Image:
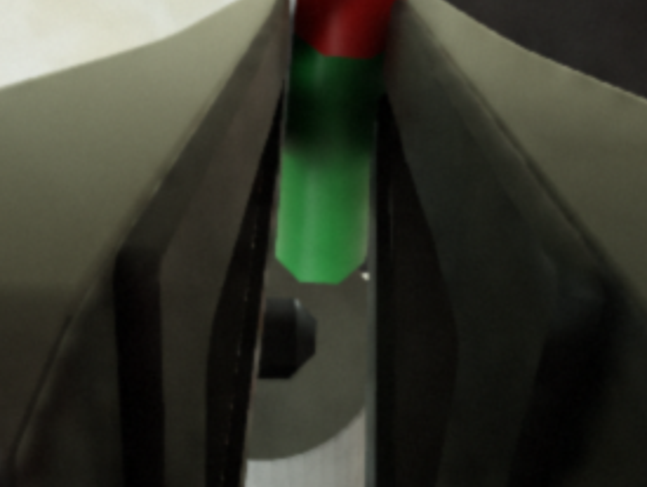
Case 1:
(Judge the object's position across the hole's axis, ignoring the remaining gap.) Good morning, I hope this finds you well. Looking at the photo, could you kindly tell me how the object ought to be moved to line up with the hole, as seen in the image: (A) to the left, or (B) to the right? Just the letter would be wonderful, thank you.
A
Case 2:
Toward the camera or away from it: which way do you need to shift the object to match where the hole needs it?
Away
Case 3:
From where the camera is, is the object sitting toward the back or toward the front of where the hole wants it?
front
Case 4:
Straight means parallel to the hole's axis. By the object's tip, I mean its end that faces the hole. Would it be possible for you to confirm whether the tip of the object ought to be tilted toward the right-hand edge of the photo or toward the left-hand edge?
It ought to be tilted toward the right-hand edge.
